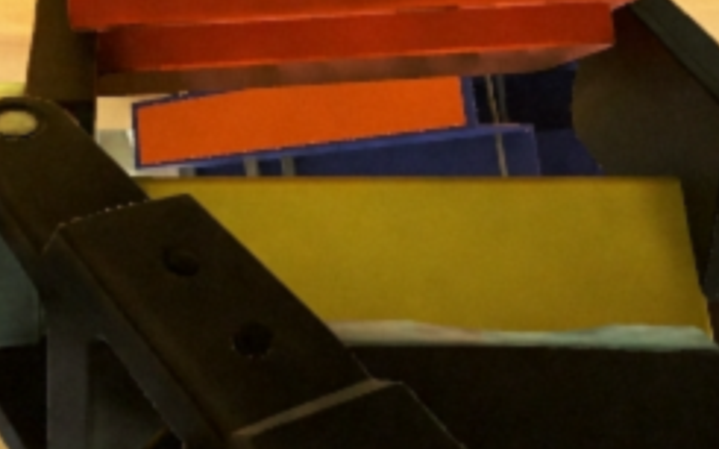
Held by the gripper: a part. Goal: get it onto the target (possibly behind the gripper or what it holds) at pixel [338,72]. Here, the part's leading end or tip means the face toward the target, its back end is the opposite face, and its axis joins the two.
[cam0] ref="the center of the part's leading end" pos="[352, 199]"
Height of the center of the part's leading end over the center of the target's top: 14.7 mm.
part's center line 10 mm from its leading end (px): [360, 289]
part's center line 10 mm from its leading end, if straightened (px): [363, 289]
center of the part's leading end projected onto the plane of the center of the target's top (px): [338, 72]

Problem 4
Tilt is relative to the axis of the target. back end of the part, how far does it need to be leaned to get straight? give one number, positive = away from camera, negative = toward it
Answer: +8°

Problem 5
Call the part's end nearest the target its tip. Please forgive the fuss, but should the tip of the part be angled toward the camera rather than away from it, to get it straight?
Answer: Yes

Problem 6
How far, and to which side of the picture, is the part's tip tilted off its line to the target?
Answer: 2° to the right

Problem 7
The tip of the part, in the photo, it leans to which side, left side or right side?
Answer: right

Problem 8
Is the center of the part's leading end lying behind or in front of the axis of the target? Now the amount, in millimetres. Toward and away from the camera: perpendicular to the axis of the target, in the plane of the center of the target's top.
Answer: Unclear from this view: somewhere between 8.0 mm in front and 6.0 mm behind. A closer look or another angle would help.

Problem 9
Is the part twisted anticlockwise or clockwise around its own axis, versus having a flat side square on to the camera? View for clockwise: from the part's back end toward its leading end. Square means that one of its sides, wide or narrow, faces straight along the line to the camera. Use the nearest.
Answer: clockwise
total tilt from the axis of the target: 8 degrees
